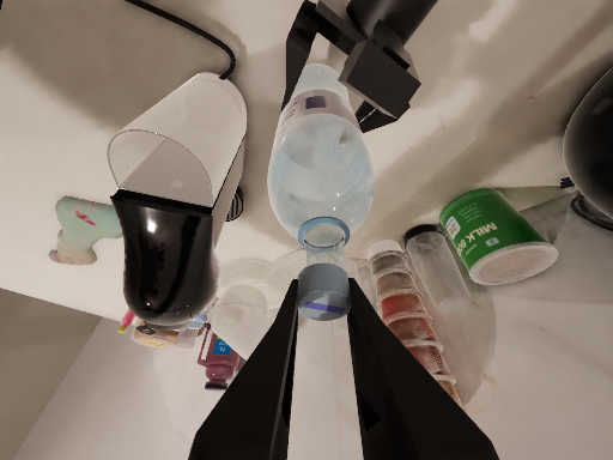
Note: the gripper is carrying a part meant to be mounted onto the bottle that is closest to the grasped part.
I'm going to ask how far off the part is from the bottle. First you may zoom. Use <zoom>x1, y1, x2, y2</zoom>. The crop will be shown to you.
<zoom>270, 240, 390, 360</zoom>
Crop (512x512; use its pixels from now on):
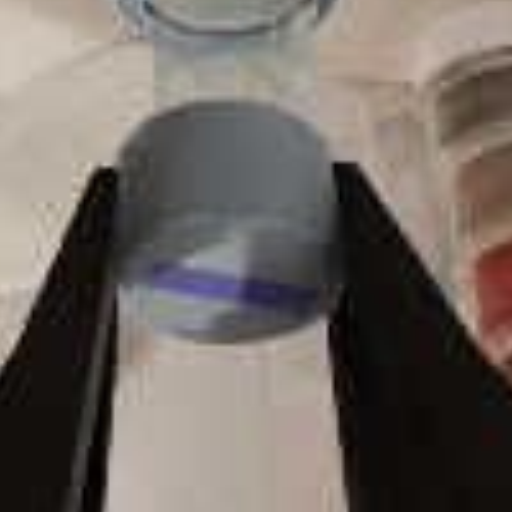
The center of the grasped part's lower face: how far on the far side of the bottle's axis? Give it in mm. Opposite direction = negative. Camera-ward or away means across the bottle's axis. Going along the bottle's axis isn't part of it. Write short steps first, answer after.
Leading end at x=223, y=171, bottle at x=233, y=94
Gap along the axis ≈ 8.4 mm
Pushed straight on, it lands at x=220, y=118
Its miss has a component of 23.0 px away from the camera
Scale that way ≈ 4.13 px/mm
Offset = 23.0 / 4.13 = 5.6 mm
Answer: +5.6
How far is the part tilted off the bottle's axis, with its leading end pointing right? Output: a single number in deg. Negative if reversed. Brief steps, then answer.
Leading end at x=223, y=171
10 mm back along its center line: x=225, y=236
If it were straight, that would be at x=226, y=242
The difference has a component of 0.4 px left
At about 8.1 px/mm, that's 0.4 / 8.1 = 0.0 mm
Its back end leans asin(0.0 / 10) = 0° that way
Answer: 0
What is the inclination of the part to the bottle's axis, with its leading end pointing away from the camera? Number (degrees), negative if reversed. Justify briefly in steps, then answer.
If it were straight, the part would be seen about 60° from end-on
It's seen about 52° from end-on
Its back end leans 60 - 52 = 8° towards the camera, so its leading end points away from the camera
Answer: +8
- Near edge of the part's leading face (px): x=218, y=98
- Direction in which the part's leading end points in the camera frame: [0.02, -0.64, 0.77]
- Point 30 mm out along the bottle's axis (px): x=247, y=316
